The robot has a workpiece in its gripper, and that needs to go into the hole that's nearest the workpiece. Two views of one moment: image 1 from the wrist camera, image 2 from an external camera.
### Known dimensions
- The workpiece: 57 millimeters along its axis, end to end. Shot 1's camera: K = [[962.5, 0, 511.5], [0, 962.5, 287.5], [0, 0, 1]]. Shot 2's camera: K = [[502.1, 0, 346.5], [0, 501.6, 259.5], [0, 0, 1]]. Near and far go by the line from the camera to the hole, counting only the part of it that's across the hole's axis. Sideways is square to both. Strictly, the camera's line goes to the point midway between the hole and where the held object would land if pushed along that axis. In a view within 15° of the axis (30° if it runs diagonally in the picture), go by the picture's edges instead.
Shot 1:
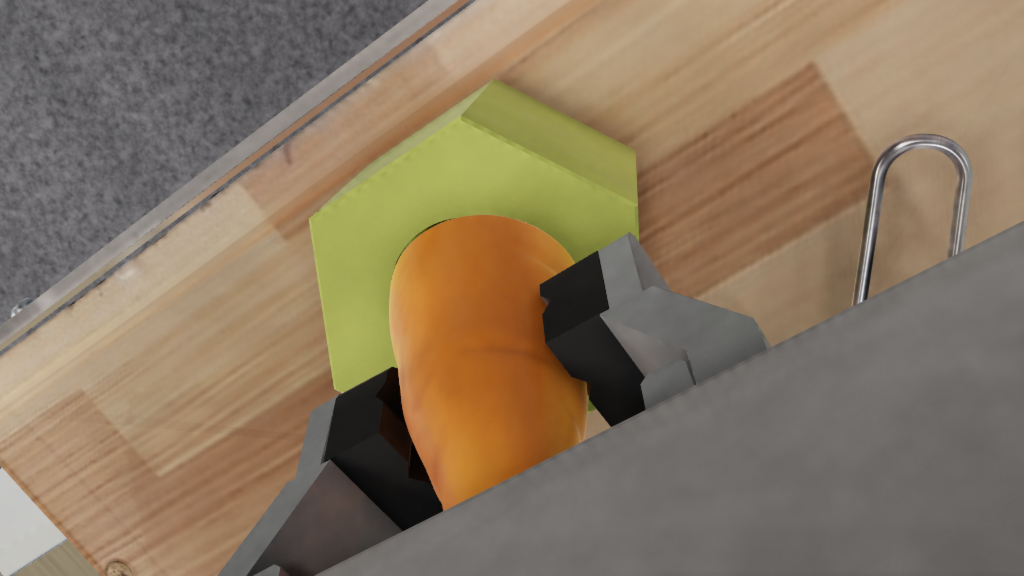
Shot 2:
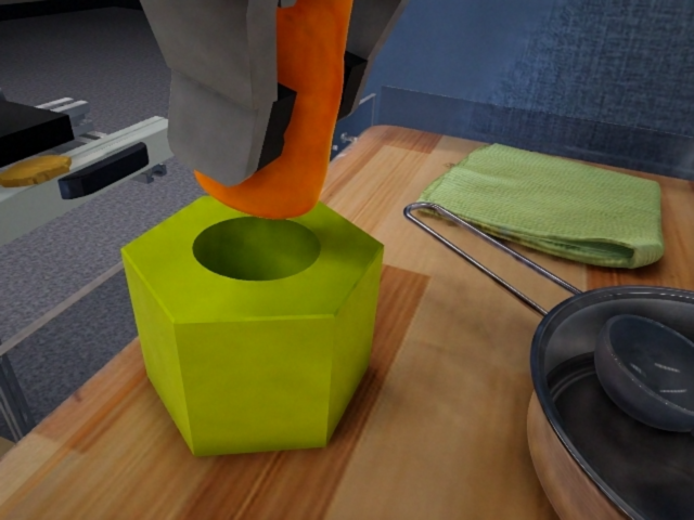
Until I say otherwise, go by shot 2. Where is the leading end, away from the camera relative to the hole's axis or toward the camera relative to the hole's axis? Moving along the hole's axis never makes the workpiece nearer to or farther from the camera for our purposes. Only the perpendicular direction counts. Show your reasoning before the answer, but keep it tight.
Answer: Shot 2: leading end at (257, 182), hole at (257, 245)
Shot 1: leading end at (486, 297), hole at (477, 303)
Let g be the gap along the axis, d the offset away from shot 2's camera, and s the offset to the right in shot 2
s ≈ 0.7 mm
In shot 2 it looks 15.9 mm out along the axis: 0.85 g + 0.53 d = 15.9
In shot 1 it looks -1.4 mm out along the axis: 0.38 g - 0.92 d + 0.05 s = -1.4
Solving: g = 14.1 mm, d = 7.4 mm
=> Away
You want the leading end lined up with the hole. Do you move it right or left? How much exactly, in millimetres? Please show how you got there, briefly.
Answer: Leading end at (257, 182), hole at (257, 245)
Gap along the axis ≈ 14.1 mm
Pushed straight in, it lands at (259, 230)
Its miss has a component of 2.5 px right
Scale that way ≈ 3.87 px/mm
Offset = 2.5 / 3.87 = 0.6 mm
=> Left, 0.6 mm
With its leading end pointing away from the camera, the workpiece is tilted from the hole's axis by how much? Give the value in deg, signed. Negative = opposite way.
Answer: 8
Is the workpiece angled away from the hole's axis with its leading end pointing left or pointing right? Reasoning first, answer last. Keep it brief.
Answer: Leading end at (257, 182)
30 mm back along its center line: (285, 68)
If it were straight, that would be at (253, 58)
The difference has a component of 30.4 px right
At about 4.62 px/mm, that's 30.4 / 4.62 = 6.6 mm
Its back end leans asin(6.6 / 30) = 13° that way, so its leading end points left
=> Left
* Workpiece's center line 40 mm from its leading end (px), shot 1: (491, 469)
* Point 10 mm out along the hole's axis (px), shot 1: (468, 324)
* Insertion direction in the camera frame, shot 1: [0.11, -0.34, 0.93]
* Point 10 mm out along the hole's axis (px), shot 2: (256, 210)
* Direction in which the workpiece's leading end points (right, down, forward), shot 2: [-0.30, 0.74, 0.60]
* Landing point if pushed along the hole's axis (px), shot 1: (497, 269)
